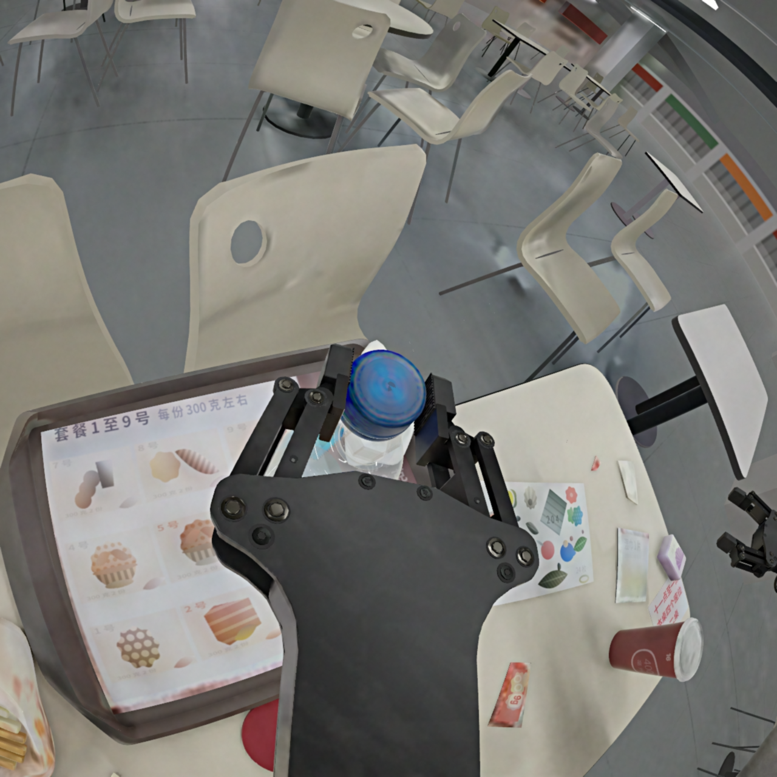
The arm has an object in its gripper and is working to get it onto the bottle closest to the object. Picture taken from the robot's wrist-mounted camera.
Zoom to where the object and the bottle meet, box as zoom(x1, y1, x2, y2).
zoom(240, 340, 420, 520)
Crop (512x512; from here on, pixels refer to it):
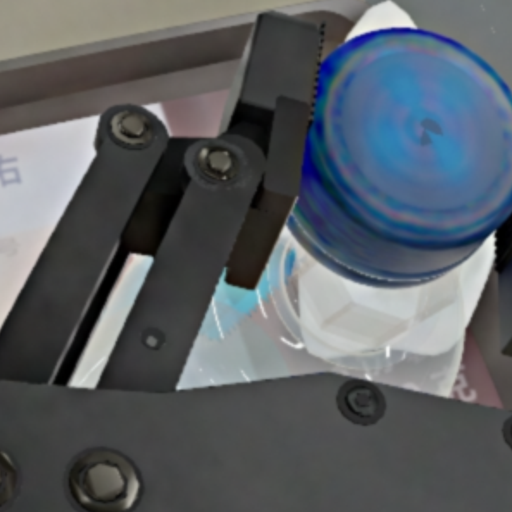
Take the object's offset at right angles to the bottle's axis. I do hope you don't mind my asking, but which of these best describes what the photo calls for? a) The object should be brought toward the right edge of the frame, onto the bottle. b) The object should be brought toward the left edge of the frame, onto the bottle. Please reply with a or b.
a
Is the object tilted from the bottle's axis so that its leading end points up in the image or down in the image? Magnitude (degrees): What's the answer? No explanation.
1° down
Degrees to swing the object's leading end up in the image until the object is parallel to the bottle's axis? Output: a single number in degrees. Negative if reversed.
+1
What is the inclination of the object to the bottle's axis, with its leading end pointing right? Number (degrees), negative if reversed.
+4
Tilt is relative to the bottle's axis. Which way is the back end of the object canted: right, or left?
It's canted left.
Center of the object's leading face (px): [380, 181]
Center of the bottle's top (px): [393, 249]
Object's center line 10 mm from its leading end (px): [405, 151]
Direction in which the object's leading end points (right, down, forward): [-0.36, 0.42, 0.84]
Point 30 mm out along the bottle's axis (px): [479, 183]
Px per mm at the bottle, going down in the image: 5.9
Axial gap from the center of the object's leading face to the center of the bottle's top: 25.3 mm
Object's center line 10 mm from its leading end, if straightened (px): [409, 154]
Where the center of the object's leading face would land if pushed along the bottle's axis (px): [317, 238]
